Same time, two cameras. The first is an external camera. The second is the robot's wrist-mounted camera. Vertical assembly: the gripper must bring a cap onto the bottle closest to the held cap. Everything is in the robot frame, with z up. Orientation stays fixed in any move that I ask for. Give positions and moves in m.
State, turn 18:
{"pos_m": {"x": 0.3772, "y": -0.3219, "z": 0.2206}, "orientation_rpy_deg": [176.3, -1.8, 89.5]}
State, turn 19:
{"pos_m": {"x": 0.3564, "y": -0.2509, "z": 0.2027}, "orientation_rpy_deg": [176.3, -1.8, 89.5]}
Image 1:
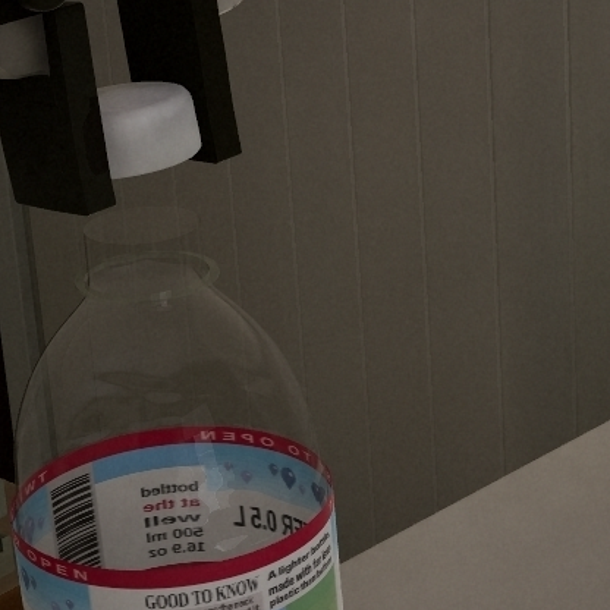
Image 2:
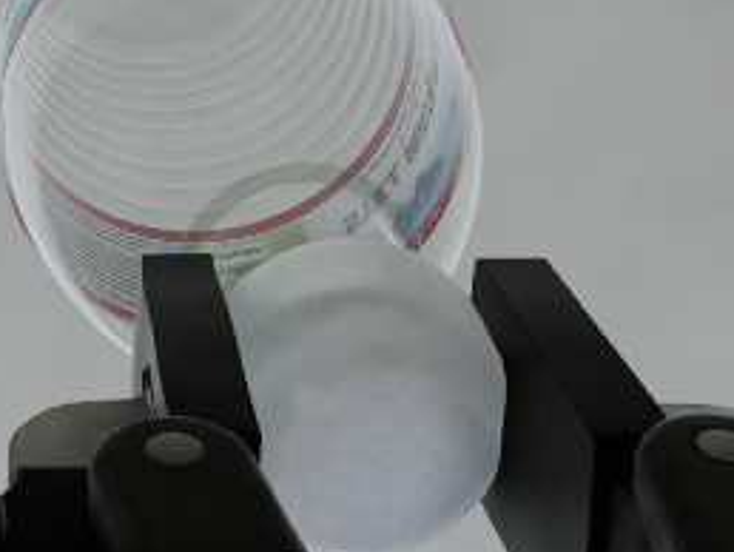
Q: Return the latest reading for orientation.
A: [176.3, -1.8, 89.5]
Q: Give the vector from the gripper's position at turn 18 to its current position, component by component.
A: {"x": -0.0208, "y": 0.0710, "z": -0.0179}
